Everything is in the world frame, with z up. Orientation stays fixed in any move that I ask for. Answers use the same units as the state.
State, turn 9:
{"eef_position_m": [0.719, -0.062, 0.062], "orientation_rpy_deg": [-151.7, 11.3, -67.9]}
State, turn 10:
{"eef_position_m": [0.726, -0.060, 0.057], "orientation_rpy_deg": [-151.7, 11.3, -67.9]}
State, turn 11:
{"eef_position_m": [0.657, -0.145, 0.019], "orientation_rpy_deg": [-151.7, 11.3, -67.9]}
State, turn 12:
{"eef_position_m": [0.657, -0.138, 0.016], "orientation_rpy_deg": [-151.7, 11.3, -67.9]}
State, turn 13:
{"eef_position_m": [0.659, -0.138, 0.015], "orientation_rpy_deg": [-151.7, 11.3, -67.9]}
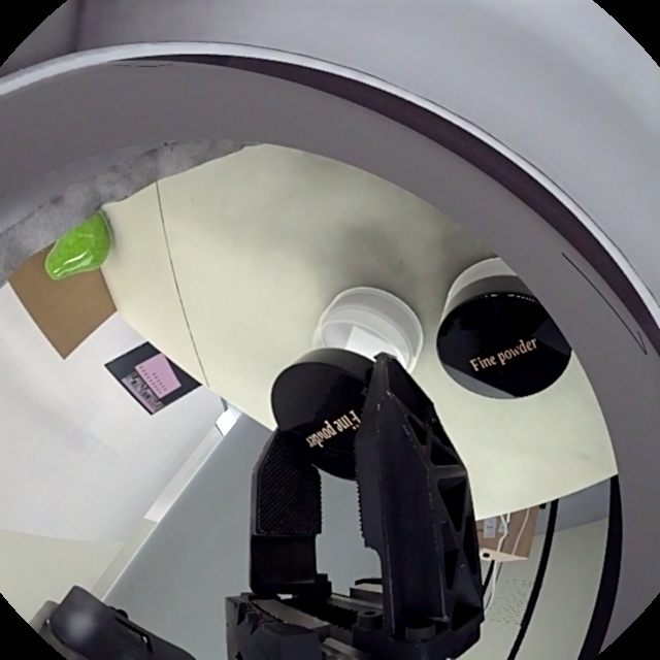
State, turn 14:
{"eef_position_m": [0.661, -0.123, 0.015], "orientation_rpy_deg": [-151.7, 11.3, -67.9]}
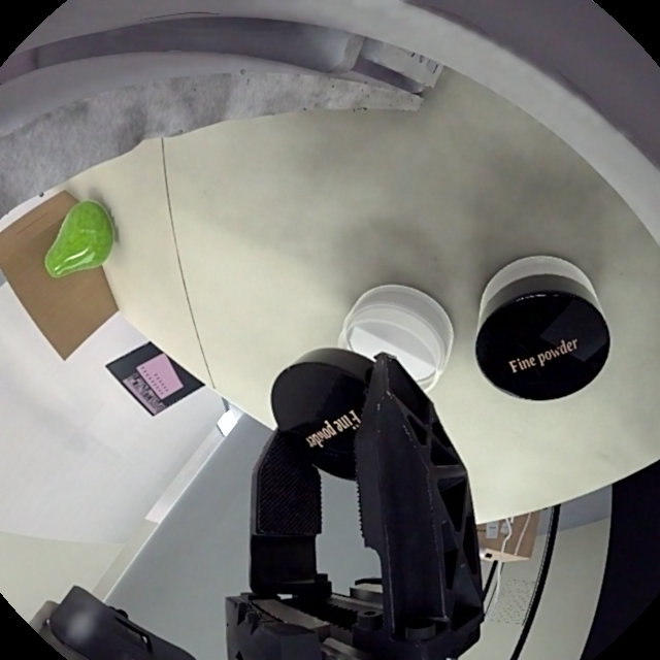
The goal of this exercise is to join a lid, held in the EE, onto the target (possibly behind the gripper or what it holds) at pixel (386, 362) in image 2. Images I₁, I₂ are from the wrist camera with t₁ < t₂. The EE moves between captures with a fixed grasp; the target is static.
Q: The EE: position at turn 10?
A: [0.726, -0.060, 0.057]
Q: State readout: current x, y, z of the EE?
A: [0.661, -0.123, 0.015]
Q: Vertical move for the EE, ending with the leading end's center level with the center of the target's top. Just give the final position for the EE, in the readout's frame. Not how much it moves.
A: [0.661, -0.123, -0.018]
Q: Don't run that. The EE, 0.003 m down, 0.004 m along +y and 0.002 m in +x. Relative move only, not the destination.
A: [0.002, 0.004, -0.003]
